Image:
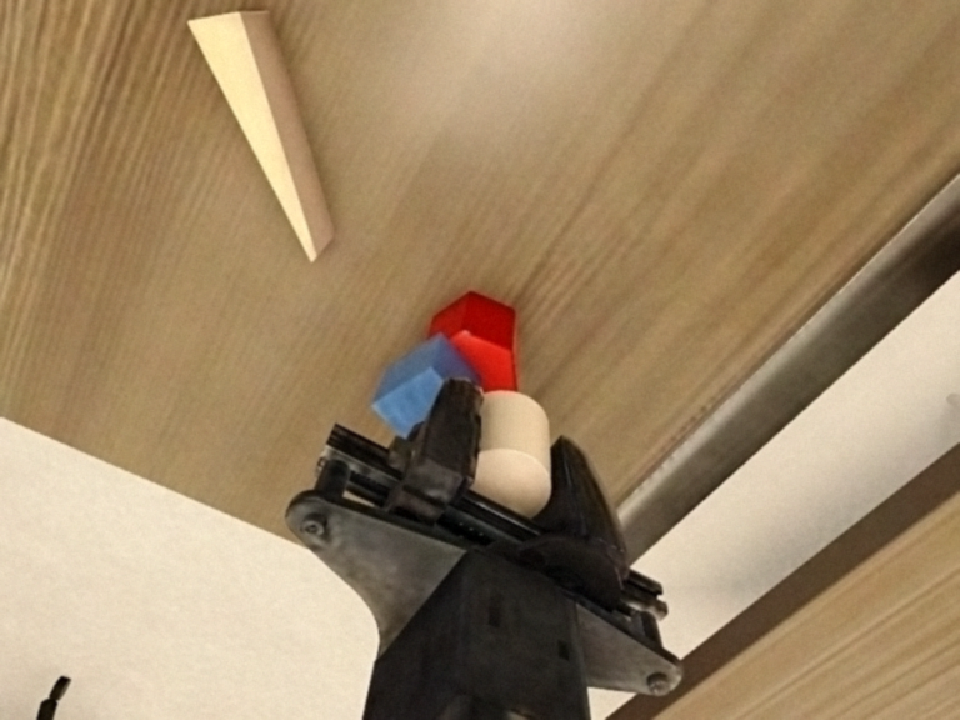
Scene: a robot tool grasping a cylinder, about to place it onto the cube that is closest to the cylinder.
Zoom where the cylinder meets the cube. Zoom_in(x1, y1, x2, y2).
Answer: zoom_in(200, 160, 730, 690)
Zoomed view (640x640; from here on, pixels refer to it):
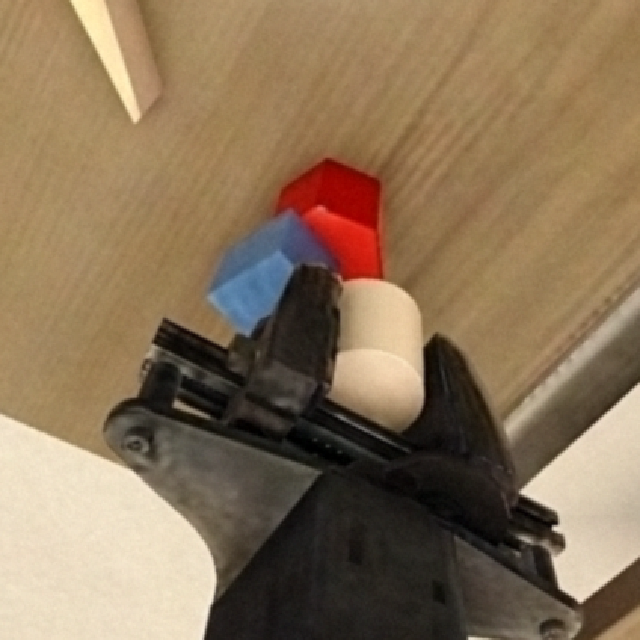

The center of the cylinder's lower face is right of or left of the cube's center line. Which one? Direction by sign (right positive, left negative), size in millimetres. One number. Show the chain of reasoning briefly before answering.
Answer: Leading end at (365, 323), cube at (270, 305)
Gap along the axis ≈ 28.5 mm
Pushed straight on, it lands at (369, 267)
Its miss has a component of 91.1 px right
Scale that way ≈ 3.27 px/mm
Offset = 91.1 / 3.27 = 27.9 mm
Answer: 27.9

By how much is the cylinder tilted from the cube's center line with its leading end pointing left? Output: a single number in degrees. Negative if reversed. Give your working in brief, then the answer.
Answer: Leading end at (365, 323)
20 mm back along its center line: (361, 372)
If it were straight, that would be at (362, 371)
The difference has a component of 0.2 px left
At about 4.09 px/mm, that's 0.2 / 4.09 = 0.0 mm
Its rear end leans asin(0.0 / 20) = 0° that way
Answer: 0

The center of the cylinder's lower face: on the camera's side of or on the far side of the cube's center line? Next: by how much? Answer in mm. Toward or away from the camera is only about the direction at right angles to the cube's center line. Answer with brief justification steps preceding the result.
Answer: Leading end at (365, 323), cube at (270, 305)
Gap along the axis ≈ 28.5 mm
Pushed straight on, it lands at (369, 267)
Its miss has a component of 53.3 px towards the camera
Scale that way ≈ 2.73 px/mm
Offset = 53.3 / 2.73 = 19.5 mm
Answer: camera's side, 19.5 mm

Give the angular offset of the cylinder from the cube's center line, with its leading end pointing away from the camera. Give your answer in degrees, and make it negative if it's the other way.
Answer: -1

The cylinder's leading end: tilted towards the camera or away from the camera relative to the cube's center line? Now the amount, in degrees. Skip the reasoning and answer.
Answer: towards, 1°

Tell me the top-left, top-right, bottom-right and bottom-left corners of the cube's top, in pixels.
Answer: (204, 297), (279, 248), (336, 312), (261, 356)

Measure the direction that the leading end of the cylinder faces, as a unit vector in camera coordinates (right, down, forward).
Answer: [0.07, -0.51, 0.86]

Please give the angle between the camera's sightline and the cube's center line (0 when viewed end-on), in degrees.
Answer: 36°

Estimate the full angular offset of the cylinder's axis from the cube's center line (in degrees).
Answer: 1°
